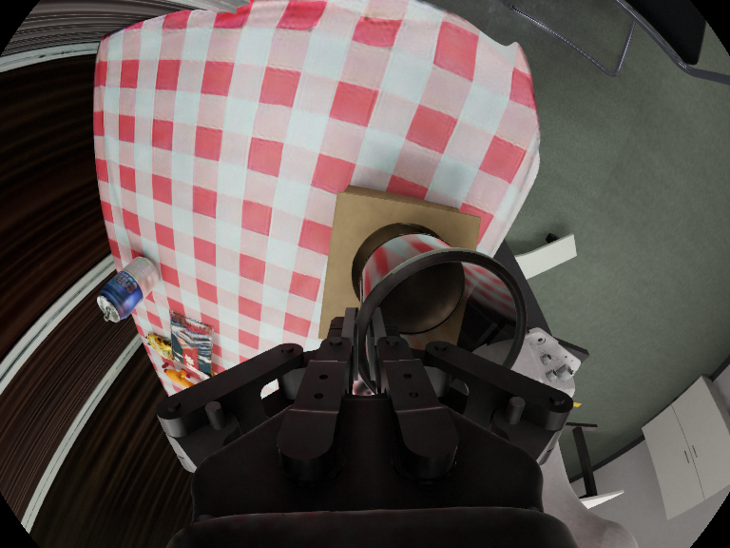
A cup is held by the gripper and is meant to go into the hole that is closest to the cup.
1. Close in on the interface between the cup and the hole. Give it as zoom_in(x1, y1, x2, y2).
zoom_in(290, 180, 510, 400)
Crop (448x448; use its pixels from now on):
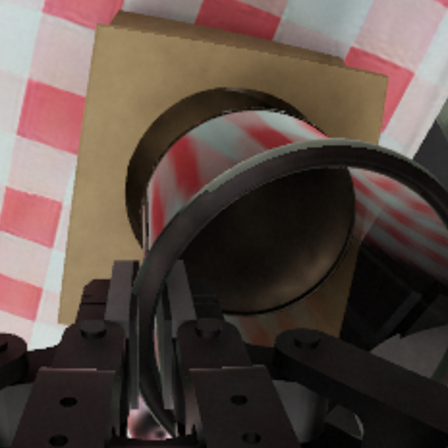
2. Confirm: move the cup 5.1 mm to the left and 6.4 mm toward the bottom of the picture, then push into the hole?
Not yet. That move goes the wrong way. Tilt the cup's rear end 7° toward the top of the picture, pivoting on its leading end. Shift the cup 5.1 mm to the left and 6.4 mm toward the top of the picture. Then slide it straight in.
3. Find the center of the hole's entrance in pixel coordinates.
(232, 193)
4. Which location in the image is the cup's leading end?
(250, 215)
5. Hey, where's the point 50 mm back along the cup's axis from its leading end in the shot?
(279, 263)
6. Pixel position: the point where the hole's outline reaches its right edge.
(334, 193)
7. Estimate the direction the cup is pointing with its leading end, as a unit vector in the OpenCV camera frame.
[-0.02, -0.26, 0.97]
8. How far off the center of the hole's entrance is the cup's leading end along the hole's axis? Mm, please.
Hard to tell from nearly end-on: probably 0 to 22 mm. A side view would help.
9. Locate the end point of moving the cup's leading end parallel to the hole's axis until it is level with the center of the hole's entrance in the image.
(244, 209)
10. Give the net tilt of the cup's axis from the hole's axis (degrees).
7°
